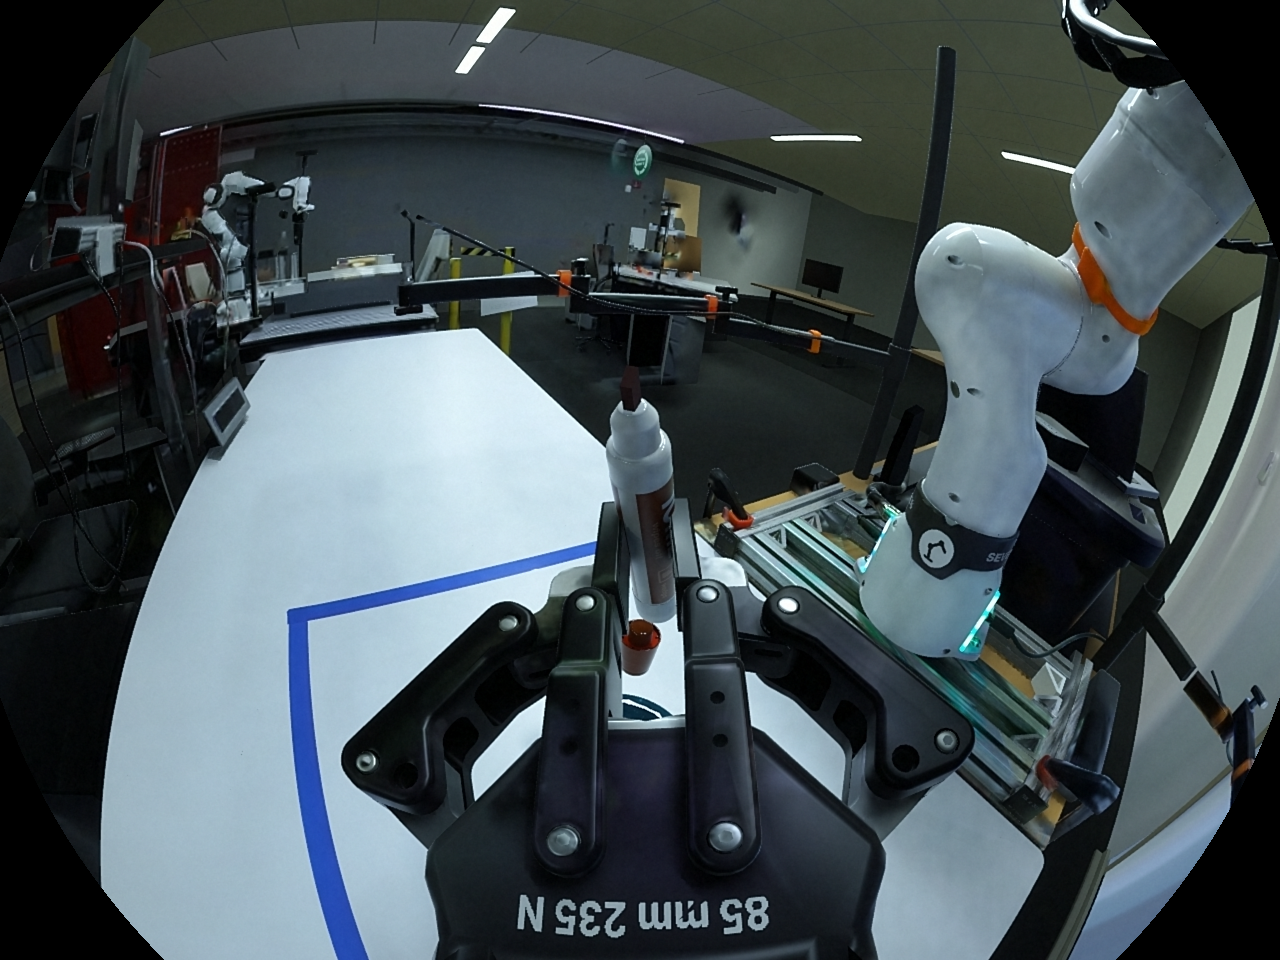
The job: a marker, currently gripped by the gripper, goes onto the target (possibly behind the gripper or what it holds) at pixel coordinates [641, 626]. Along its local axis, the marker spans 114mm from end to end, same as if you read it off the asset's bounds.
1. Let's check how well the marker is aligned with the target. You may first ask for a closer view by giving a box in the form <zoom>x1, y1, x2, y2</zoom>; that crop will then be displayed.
<zoom>600, 530, 730, 660</zoom>
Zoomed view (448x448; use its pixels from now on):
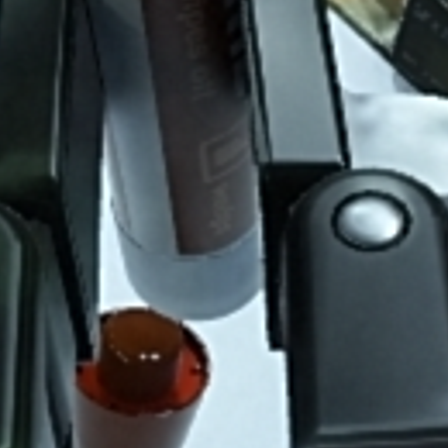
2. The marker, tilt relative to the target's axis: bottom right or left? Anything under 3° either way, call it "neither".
Right
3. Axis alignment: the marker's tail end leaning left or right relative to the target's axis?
Left
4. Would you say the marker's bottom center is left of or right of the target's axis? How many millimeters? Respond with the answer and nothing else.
4.8 mm right
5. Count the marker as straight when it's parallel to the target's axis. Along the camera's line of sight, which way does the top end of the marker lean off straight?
Toward the camera
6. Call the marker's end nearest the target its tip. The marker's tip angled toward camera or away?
away
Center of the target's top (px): x=143, y=332
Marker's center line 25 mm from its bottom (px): x=185, y=151
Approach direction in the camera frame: [-0.12, 0.86, 0.50]
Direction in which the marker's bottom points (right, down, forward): [0.09, 0.67, 0.74]
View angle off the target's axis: 42.5°
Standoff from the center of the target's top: 14.5 mm
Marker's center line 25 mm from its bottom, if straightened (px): x=230, y=97
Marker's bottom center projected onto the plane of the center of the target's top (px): x=182, y=335
